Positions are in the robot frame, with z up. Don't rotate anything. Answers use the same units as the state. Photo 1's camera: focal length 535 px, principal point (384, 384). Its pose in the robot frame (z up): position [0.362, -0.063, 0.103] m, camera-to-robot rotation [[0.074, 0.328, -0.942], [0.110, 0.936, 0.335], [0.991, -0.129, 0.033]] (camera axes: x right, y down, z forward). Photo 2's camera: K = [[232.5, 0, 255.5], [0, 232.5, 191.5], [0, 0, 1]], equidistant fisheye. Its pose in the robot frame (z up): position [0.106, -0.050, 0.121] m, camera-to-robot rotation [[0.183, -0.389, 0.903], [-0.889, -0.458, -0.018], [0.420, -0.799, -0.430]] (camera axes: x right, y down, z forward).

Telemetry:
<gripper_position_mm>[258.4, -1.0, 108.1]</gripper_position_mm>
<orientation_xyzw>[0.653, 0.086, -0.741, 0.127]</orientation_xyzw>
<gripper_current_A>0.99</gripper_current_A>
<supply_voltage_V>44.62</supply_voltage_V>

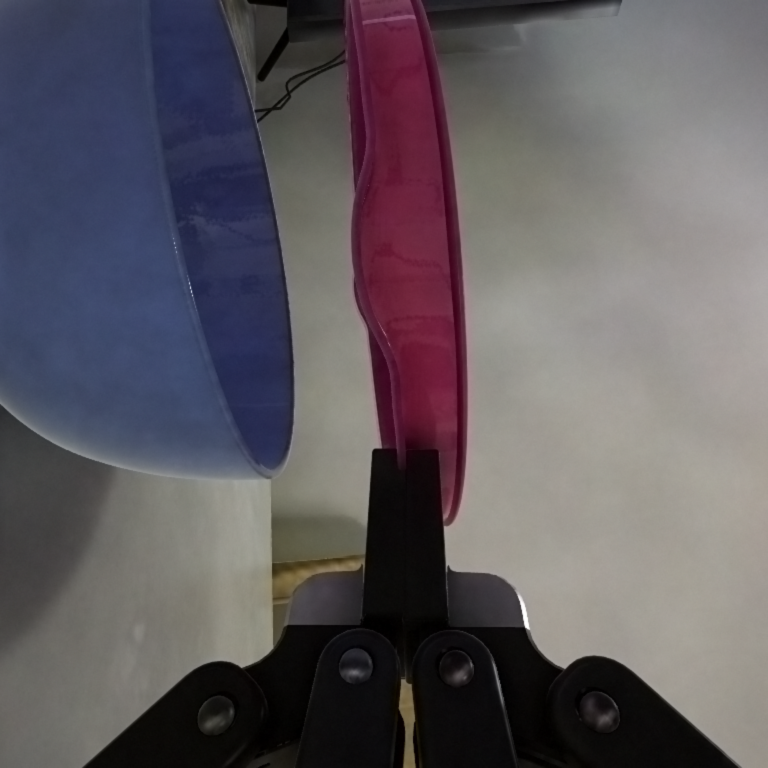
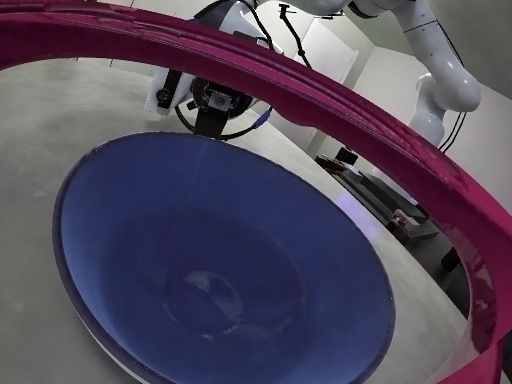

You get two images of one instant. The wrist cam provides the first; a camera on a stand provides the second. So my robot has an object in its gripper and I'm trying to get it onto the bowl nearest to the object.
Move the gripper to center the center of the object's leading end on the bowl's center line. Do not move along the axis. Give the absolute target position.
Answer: [264.9, -20.9, 108.1]
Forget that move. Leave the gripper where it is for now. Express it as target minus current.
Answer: [0.0, 0.0, 0.0]
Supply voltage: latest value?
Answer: 44.62 V
